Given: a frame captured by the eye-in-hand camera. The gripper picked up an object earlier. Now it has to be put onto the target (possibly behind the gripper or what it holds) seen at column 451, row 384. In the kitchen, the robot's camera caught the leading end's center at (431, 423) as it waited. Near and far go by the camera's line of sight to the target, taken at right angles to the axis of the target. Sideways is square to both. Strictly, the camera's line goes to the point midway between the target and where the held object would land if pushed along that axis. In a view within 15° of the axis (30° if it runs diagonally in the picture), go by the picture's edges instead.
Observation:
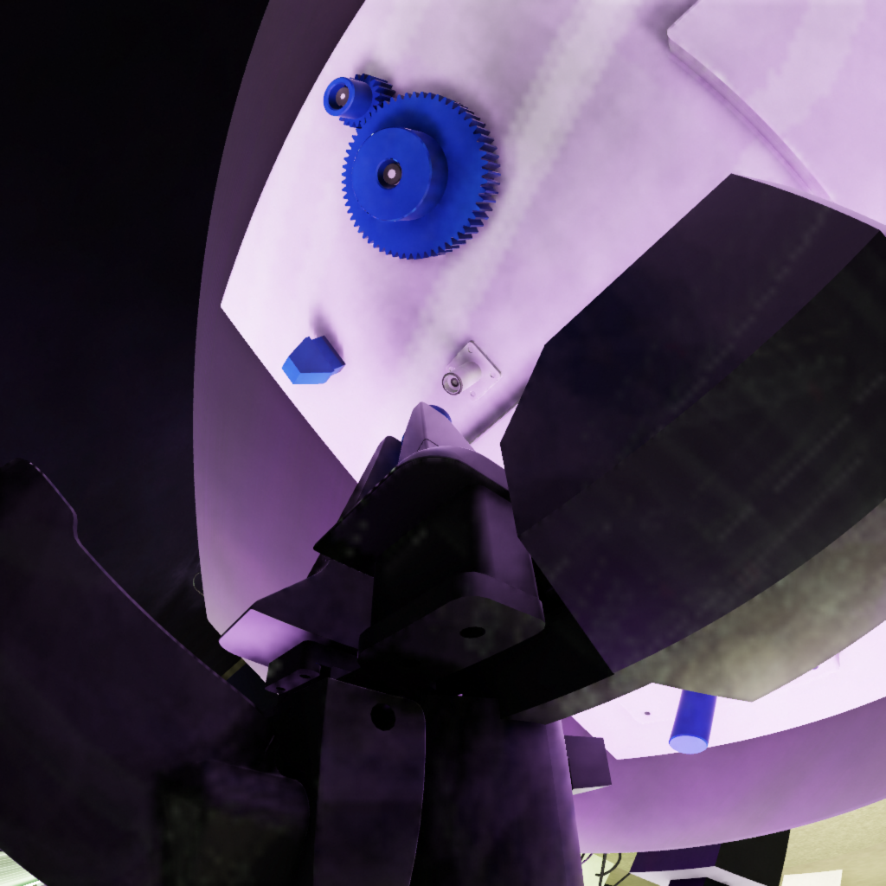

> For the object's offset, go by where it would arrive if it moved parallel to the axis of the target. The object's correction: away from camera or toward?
Toward the camera.
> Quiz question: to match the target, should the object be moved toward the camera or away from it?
Toward it
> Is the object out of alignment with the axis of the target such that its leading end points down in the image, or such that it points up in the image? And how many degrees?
up, 14°
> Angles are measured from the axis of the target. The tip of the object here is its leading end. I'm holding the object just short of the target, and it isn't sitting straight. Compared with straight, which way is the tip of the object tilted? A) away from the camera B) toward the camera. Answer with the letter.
A
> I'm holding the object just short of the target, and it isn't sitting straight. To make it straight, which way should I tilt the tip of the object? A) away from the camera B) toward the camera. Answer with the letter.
B
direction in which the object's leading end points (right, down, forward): [0.15, -0.48, 0.86]
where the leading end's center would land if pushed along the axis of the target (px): (452, 408)
